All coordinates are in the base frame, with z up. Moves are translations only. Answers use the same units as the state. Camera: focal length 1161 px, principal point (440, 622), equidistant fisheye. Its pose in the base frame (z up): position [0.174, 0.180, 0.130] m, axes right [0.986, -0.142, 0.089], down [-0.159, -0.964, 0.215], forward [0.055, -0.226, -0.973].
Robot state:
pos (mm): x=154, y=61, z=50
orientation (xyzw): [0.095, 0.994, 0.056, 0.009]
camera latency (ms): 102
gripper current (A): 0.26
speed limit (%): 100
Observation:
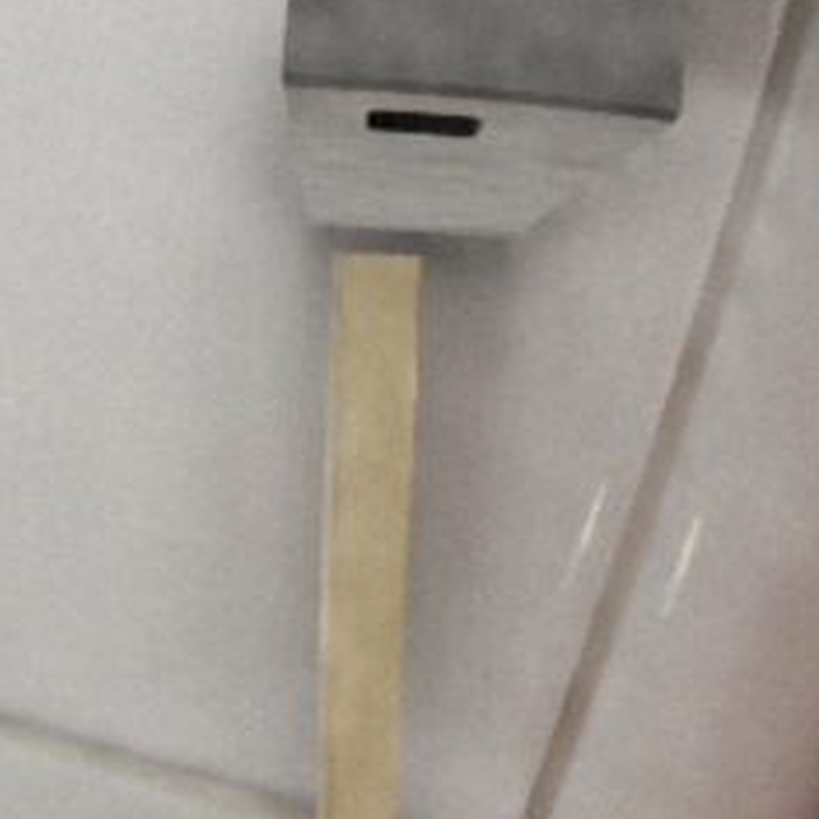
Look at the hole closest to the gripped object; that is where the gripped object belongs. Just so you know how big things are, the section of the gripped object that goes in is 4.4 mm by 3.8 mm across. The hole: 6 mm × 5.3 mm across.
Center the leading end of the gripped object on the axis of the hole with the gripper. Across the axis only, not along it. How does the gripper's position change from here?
x=2, y=0, z=3
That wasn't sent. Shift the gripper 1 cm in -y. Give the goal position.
x=154, y=51, z=50
